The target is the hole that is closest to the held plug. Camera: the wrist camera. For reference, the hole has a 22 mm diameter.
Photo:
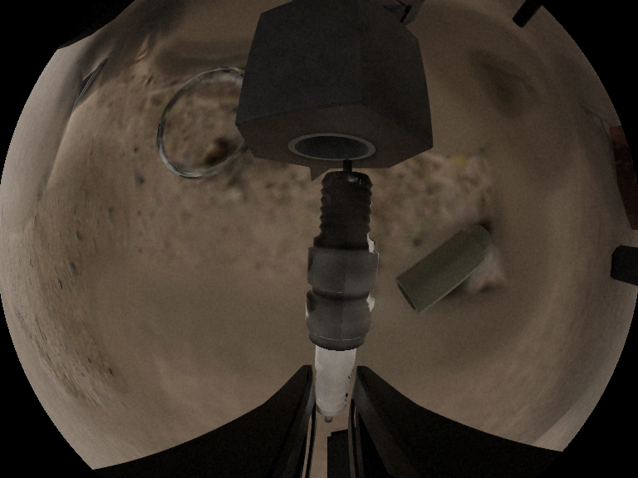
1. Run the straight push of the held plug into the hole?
No. Move the held plug 4.5 mm left and 8.0 mm to the far side. Then push it straight in.
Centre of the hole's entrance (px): (331, 149)
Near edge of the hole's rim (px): (330, 135)
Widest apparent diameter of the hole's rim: 74 px
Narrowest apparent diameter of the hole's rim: 23 px
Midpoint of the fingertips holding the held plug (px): (332, 381)
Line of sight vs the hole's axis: 72.0°
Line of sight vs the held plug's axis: 74.5°
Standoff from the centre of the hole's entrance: 5.1 mm
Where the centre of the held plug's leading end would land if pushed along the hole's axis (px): (348, 140)
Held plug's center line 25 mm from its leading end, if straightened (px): (343, 254)
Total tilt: 0.3°
